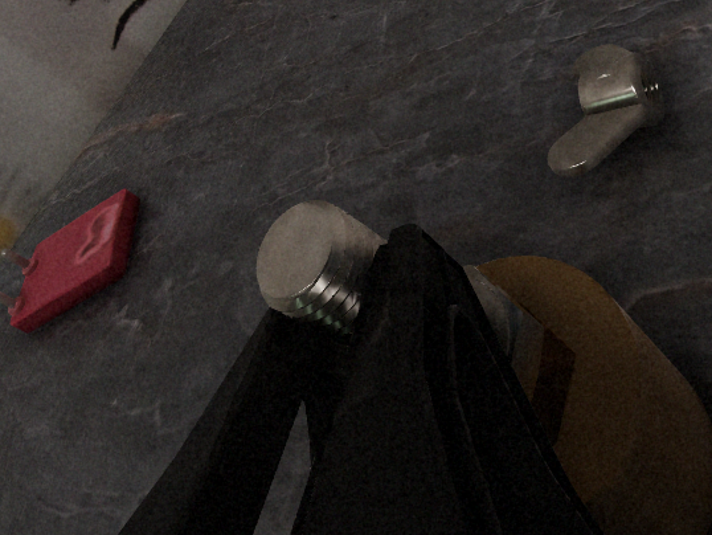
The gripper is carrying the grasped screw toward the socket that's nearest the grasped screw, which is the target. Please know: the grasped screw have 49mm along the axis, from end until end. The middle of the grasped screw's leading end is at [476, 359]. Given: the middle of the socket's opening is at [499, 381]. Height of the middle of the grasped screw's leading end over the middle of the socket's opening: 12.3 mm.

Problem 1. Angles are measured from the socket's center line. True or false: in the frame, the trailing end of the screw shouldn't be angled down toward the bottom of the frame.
True
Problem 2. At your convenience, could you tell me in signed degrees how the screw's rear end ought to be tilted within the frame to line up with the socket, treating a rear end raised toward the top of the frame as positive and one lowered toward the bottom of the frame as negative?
+4°
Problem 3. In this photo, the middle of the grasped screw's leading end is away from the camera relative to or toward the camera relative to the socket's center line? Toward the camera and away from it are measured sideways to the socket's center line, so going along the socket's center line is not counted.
Toward
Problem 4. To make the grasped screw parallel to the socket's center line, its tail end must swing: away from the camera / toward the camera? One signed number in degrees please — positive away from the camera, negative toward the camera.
4
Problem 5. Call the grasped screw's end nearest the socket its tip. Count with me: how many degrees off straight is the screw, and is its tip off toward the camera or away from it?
4 degrees, away from the camera.
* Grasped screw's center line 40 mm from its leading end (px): [335, 273]
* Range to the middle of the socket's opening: 14.9 cm
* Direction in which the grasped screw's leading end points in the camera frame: [0.60, 0.53, 0.60]
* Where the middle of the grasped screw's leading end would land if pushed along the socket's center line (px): [510, 386]
